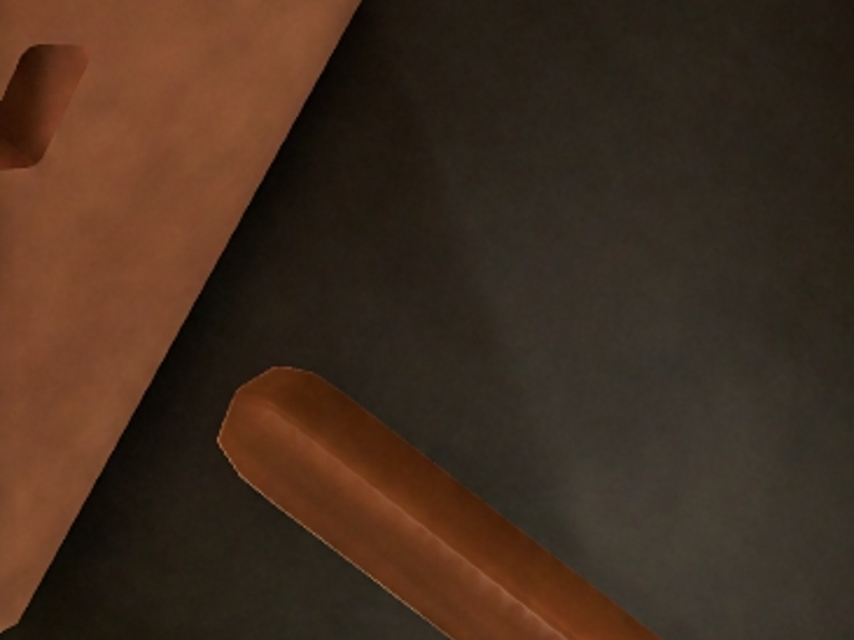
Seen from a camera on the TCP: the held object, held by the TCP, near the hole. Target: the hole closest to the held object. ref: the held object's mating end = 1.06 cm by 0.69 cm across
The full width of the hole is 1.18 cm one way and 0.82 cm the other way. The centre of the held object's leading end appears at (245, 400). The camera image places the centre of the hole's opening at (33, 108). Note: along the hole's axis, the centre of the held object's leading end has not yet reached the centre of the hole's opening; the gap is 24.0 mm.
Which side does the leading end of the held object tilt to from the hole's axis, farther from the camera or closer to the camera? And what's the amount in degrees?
Farther, 0.4°
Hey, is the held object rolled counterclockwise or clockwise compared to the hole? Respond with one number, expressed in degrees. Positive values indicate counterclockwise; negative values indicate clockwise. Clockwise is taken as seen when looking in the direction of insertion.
16.2
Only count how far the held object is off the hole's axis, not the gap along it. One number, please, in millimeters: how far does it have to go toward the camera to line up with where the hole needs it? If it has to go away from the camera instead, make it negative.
+6.4 mm
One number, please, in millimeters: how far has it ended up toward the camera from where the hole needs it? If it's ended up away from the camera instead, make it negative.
-6.4 mm
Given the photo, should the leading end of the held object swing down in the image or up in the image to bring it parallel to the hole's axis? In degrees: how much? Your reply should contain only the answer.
Up, 0.3°
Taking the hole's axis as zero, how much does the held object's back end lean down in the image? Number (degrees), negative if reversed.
-0.3
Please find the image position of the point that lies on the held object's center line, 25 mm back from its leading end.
(489, 585)
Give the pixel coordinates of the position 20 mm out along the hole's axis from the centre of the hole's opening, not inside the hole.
(248, 276)
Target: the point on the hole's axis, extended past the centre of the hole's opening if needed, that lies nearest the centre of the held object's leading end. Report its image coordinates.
(290, 308)
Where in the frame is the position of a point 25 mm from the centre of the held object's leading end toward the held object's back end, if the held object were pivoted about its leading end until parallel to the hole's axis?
(488, 586)
